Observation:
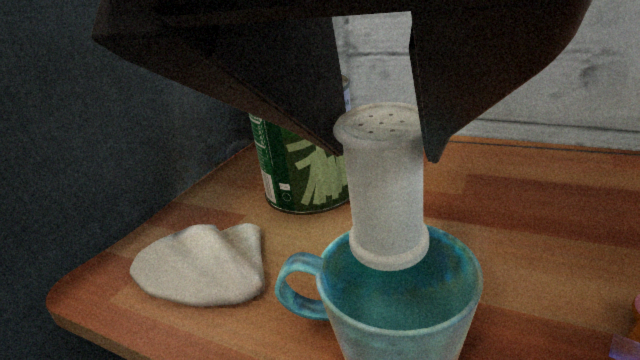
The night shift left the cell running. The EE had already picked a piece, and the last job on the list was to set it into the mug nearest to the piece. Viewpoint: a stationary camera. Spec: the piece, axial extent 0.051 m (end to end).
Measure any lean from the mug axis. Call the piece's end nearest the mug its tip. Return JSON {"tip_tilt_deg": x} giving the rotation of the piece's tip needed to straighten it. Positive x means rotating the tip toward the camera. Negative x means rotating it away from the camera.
{"tip_tilt_deg": 5.4}
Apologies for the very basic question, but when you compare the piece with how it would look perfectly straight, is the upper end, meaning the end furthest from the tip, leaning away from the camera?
No
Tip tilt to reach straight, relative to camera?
5.4° toward the camera.
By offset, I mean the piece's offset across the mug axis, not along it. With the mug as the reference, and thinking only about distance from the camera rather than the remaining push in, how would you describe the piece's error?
Further from the camera than the target
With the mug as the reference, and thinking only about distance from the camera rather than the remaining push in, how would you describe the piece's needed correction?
Closer to the camera
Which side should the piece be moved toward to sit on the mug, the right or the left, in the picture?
right
